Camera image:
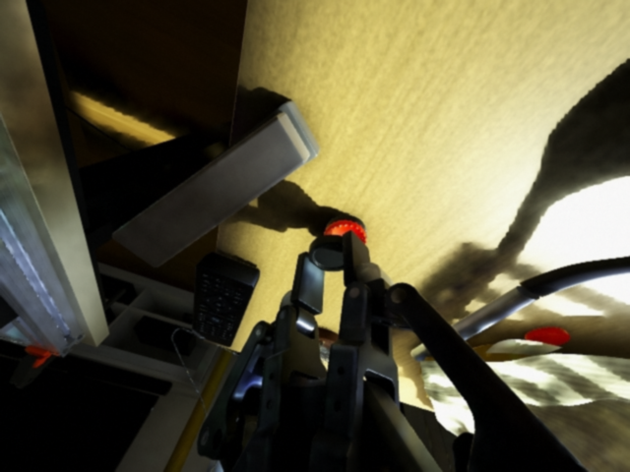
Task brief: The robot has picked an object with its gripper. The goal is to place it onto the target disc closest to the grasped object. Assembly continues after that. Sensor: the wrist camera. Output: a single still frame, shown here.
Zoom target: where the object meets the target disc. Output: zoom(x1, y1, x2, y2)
zoom(280, 200, 390, 310)
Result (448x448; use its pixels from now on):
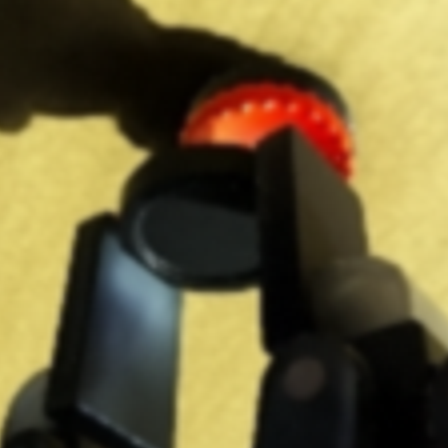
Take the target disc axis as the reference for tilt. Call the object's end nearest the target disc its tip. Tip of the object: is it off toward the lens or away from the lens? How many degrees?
Toward the lens, 8°
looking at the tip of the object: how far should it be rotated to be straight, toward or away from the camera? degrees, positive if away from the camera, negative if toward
+8°
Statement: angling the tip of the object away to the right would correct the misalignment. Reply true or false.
true
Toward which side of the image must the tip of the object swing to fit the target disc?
Right
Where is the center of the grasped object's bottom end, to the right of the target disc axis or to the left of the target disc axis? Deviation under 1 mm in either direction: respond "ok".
left
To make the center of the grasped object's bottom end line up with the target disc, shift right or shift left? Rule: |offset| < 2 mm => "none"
right
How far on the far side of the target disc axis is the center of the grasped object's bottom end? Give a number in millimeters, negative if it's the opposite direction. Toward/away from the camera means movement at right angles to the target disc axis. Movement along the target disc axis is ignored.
-3.0
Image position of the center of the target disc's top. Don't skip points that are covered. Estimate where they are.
[263, 173]
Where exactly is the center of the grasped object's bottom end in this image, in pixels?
[214, 207]
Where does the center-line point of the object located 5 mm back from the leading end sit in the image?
[214, 230]
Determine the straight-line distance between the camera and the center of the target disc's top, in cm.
14.6 cm
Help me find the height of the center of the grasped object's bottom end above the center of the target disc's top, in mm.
13.5 mm
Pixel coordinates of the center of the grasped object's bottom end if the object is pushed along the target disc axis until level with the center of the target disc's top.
[218, 157]
